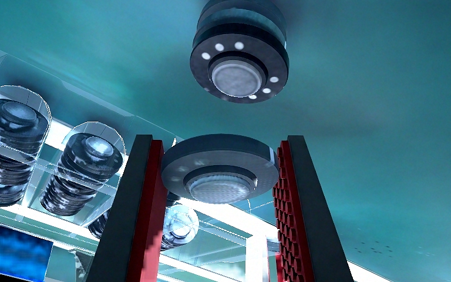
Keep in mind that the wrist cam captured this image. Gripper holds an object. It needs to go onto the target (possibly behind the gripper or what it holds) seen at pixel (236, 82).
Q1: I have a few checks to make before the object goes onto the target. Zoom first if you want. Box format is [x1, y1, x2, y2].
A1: [120, 40, 320, 240]
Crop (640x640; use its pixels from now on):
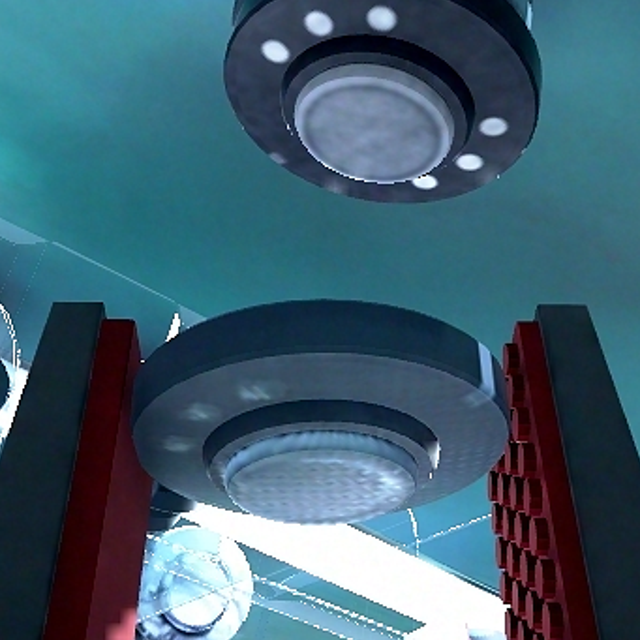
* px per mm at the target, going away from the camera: 6.0
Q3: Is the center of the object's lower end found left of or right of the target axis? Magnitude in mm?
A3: right, 0.4 mm
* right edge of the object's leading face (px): (501, 406)
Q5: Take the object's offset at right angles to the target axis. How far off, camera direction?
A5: 1.9 mm too far from the camera.
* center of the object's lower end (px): (320, 400)
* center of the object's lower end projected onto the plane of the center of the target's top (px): (373, 146)
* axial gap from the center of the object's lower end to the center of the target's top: 32.8 mm
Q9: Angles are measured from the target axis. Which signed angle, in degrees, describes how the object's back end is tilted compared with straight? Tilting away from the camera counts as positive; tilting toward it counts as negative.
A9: -2°
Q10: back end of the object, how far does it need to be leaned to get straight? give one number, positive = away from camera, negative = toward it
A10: +2°
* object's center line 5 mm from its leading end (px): (320, 446)
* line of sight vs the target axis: 49°
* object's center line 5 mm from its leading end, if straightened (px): (310, 445)
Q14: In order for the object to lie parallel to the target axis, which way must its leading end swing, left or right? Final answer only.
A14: right
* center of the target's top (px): (371, 135)
